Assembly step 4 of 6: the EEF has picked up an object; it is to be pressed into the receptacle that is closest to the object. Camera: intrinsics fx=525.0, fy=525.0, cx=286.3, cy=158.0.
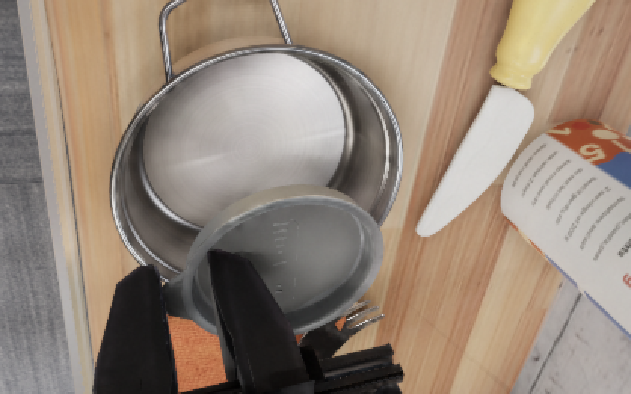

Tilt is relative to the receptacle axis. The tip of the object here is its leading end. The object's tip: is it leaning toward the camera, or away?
toward
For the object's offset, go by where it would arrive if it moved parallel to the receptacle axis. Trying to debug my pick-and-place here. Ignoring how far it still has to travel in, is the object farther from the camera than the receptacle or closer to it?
Farther
